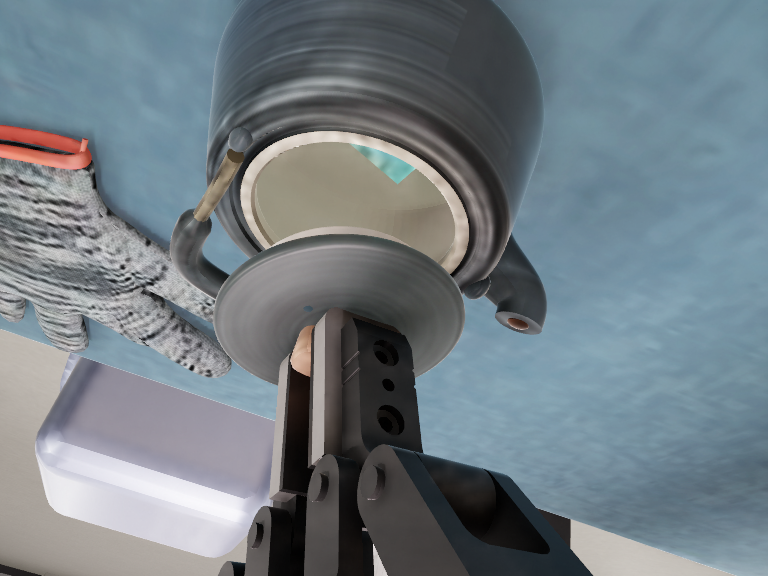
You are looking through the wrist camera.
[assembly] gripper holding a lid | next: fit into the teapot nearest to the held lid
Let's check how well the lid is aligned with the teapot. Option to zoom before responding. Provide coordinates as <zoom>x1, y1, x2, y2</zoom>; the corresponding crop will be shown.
<zoom>110, 50, 470, 410</zoom>
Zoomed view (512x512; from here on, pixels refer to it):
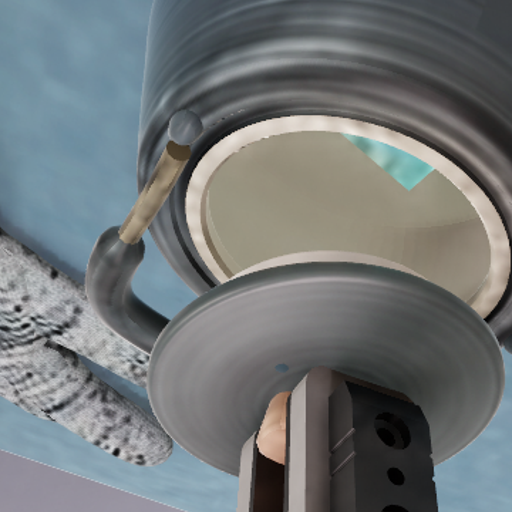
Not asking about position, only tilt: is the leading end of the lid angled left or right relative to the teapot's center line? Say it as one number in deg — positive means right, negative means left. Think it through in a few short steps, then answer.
Leading end at [328, 344]
10 mm back along its center line: [328, 388]
If it were straight, that would be at [314, 389]
The difference has a component of 12.8 px right
At about 5.72 px/mm, that's 12.8 / 5.72 = 2.2 mm
Its back end leans asin(2.2 / 10) = 13° that way, so its leading end points left
Final answer: -13
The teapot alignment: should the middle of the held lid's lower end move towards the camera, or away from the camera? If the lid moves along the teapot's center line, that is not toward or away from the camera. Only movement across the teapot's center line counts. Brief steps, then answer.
Leading end at [328, 344], teapot at [345, 251]
Gap along the axis ≈ 12.8 mm
Pushed straight in, it lands at [343, 291]
Its miss has a component of 39.5 px away from the camera
Scale that way ≈ 3.46 px/mm
Offset = 39.5 / 3.46 = 11.4 mm
Final answer: Towards
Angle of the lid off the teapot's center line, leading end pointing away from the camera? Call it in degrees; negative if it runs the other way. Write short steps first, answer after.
Leading end at [328, 344]
10 mm back along its center line: [328, 388]
If it were straight, that would be at [314, 389]
The difference has a component of 3.3 px towards the camera
At about 3.06 px/mm, that's 3.3 / 3.06 = 1.1 mm
Its back end leans asin(1.1 / 10) = 6° that way, so its leading end points away from the camera
Final answer: +6
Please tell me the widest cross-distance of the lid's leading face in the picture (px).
266
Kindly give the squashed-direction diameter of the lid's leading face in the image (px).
171
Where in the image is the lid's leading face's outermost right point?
[453, 359]
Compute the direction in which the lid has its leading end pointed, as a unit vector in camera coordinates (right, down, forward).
[-0.06, -0.76, 0.65]
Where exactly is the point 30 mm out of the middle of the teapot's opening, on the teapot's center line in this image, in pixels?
[304, 386]
